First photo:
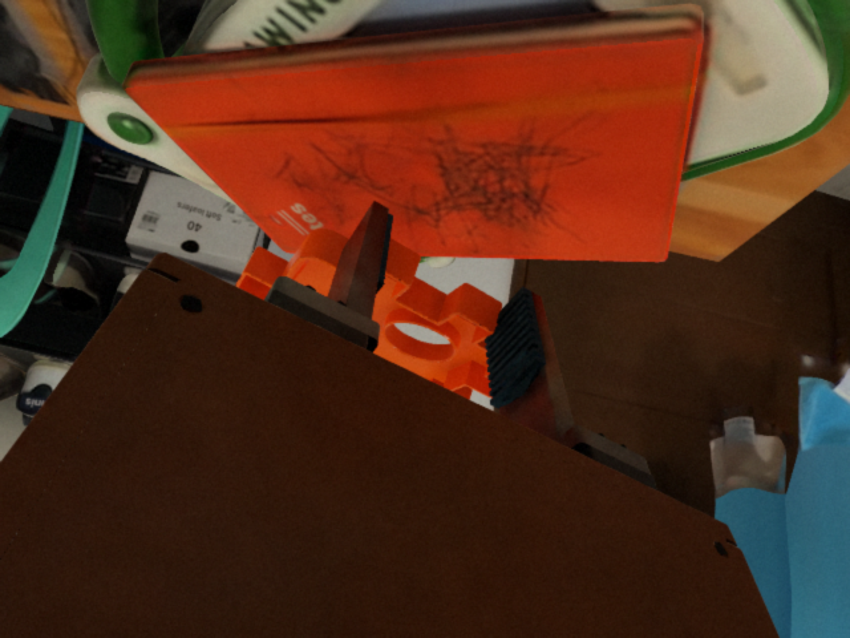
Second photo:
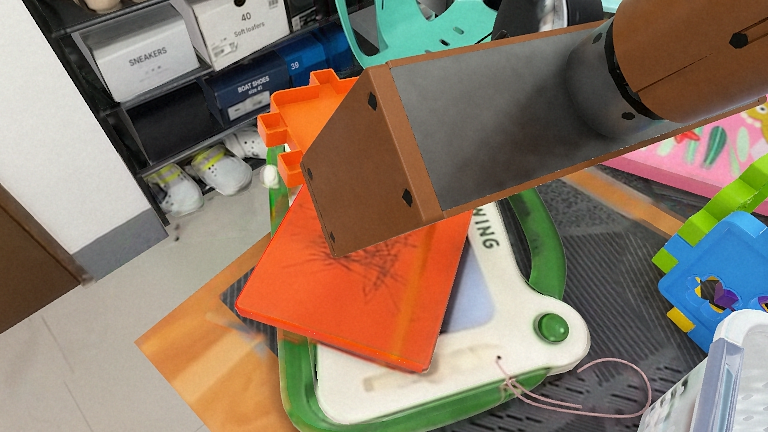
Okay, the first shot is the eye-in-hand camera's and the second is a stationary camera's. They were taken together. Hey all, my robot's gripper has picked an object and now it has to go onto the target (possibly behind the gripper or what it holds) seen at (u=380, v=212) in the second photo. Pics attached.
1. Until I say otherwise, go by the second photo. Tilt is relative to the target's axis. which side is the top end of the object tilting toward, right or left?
right
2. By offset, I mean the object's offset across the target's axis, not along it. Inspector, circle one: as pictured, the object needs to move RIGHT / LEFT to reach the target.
Right
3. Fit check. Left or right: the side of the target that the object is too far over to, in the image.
Left
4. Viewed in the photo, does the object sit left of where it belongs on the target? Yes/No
Yes
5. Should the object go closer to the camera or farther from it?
Closer
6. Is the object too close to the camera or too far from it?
Too far
